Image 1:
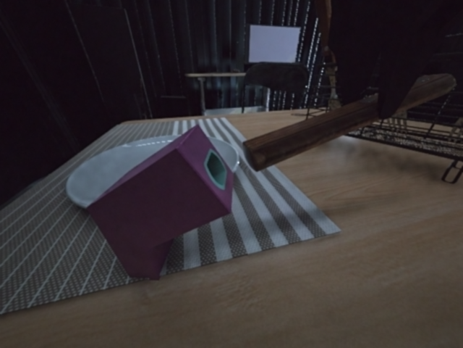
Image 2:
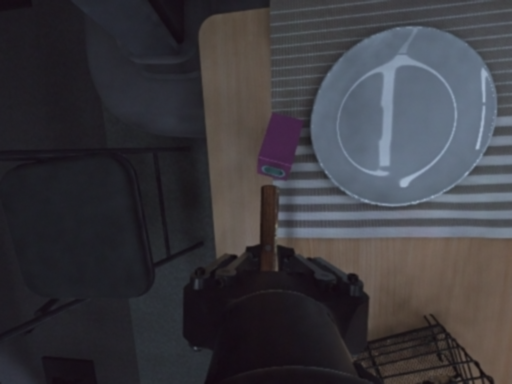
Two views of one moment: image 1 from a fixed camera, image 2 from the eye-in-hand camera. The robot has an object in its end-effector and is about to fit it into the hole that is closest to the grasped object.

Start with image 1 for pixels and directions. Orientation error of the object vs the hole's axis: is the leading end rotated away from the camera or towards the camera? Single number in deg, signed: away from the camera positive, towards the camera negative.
-18
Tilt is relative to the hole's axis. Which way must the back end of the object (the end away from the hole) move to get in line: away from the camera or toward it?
Toward it
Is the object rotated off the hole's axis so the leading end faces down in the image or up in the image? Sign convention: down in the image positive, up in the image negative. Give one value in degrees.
-8
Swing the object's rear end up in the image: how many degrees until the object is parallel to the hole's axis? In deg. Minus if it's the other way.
8
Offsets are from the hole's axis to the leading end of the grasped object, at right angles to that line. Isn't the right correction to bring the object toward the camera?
Yes
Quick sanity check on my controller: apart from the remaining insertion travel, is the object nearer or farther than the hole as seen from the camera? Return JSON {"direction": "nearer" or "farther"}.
{"direction": "farther"}
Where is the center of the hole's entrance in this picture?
[216, 168]
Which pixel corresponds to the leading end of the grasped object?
[245, 157]
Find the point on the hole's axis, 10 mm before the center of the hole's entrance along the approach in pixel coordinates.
[233, 158]
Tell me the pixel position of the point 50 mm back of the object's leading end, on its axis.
[341, 121]
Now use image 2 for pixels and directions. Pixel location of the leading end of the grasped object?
[270, 185]
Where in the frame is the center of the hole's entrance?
[273, 171]
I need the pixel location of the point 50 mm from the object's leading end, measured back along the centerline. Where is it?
[268, 233]
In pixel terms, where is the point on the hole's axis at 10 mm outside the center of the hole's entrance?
[270, 179]
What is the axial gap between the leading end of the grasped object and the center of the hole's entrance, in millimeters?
14.7 mm
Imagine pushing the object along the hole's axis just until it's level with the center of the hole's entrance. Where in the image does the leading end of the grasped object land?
[273, 172]
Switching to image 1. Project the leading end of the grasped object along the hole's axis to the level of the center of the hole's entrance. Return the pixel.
[220, 171]
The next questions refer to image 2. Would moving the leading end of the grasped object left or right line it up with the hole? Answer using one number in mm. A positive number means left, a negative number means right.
1.0
